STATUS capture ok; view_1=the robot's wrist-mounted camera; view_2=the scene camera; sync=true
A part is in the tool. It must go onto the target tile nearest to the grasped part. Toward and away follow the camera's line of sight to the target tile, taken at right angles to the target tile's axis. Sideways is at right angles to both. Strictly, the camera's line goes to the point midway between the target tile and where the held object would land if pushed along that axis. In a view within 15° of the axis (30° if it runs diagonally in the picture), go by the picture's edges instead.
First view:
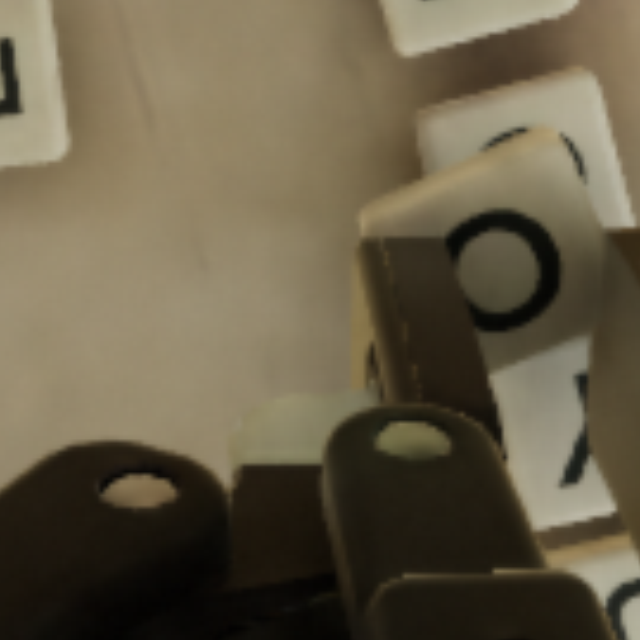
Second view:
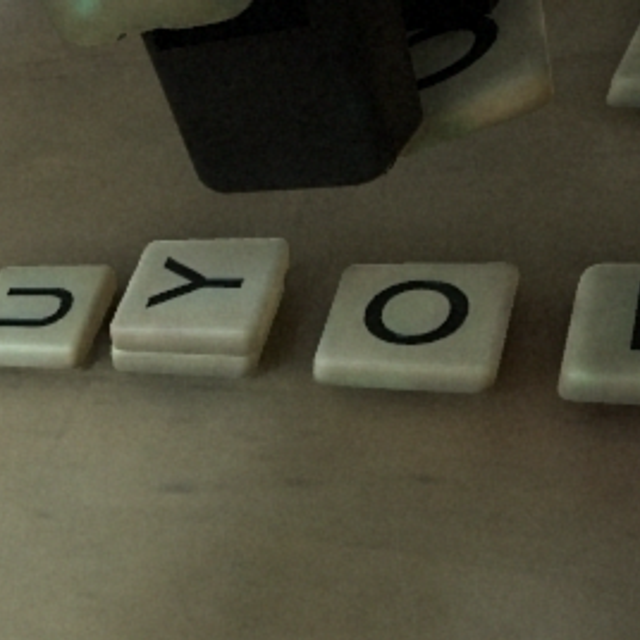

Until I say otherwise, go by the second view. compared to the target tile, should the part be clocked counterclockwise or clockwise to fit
clockwise

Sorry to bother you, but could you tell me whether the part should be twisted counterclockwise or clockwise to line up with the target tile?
Clockwise

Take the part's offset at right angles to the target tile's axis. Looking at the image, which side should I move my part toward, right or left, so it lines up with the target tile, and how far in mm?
Right, 1 mm

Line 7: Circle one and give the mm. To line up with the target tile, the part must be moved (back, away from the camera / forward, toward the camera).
Forward, toward the camera, 6 mm

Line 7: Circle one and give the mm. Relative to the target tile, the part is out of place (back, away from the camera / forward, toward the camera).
Back, away from the camera, 6 mm

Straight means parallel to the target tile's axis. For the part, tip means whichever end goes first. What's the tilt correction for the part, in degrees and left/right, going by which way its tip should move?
16° left

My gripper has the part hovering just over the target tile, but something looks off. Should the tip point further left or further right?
Further left.

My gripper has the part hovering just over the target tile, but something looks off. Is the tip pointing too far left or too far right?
Too far right.

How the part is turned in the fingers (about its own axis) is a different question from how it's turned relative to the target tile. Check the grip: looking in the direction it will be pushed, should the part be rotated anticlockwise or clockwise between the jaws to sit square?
It should be rotated clockwise between the jaws.

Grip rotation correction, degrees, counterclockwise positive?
-25°

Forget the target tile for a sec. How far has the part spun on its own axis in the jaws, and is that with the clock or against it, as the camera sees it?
25 degrees against the clock
